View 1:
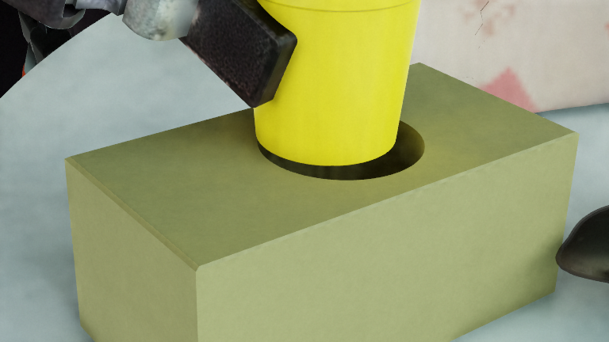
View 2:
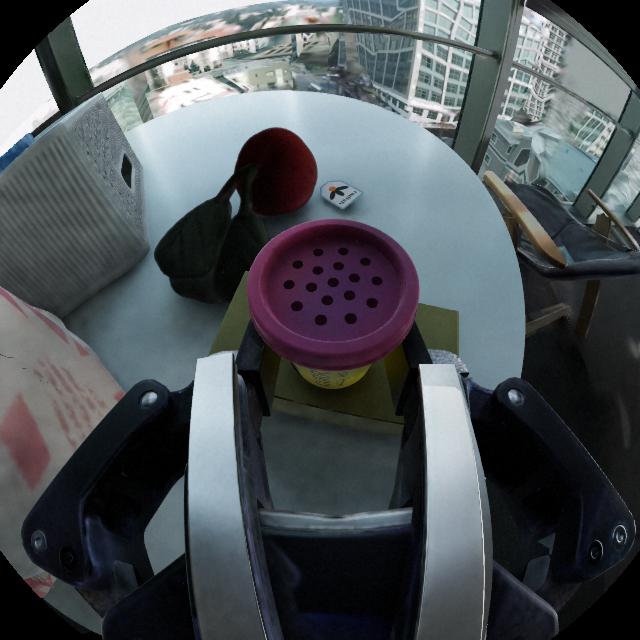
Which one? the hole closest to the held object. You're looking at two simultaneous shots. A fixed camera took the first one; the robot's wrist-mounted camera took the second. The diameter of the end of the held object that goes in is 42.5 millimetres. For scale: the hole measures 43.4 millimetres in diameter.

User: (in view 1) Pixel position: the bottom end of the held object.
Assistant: (325, 134)
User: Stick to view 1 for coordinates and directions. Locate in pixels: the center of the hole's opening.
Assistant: (340, 141)
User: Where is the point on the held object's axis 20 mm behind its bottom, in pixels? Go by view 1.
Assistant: (329, 63)
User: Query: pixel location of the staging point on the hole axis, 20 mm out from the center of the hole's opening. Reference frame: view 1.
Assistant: (343, 69)
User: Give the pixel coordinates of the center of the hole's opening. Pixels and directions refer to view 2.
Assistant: (332, 340)
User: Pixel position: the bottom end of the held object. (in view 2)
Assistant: (332, 350)
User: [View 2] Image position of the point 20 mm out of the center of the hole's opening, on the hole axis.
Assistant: (332, 320)
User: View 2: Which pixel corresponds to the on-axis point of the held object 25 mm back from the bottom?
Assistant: (332, 324)
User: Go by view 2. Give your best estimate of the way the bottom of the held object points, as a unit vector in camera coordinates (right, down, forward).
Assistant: [0.04, 0.49, 0.87]
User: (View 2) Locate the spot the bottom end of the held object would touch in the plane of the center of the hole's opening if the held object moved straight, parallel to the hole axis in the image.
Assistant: (332, 350)
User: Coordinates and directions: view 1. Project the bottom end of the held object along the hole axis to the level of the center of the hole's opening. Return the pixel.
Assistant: (325, 136)
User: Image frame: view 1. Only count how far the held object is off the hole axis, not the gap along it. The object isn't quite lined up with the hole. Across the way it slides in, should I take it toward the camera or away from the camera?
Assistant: toward
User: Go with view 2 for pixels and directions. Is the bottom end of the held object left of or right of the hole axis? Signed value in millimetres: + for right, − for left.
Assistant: 0.4
